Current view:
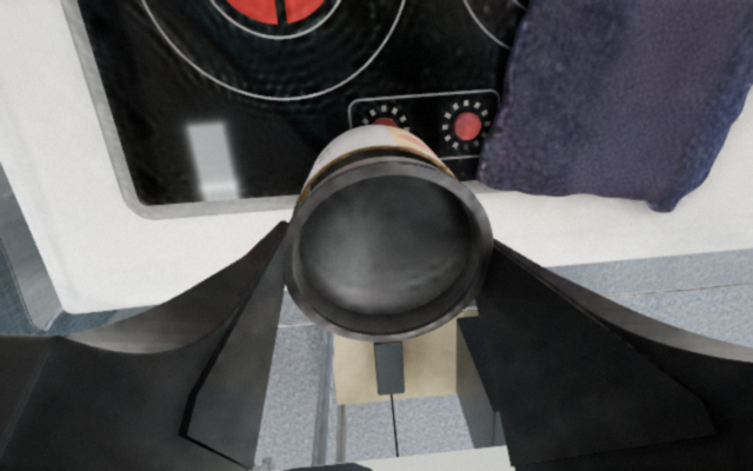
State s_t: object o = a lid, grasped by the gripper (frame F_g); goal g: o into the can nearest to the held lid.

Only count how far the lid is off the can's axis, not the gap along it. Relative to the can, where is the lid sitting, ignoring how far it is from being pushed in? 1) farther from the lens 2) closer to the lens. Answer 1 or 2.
2
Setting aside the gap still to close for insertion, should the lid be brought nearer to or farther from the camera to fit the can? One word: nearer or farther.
farther
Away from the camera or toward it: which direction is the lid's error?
Toward the camera.
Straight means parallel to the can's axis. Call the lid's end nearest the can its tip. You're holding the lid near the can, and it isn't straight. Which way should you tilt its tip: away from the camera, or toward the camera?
away
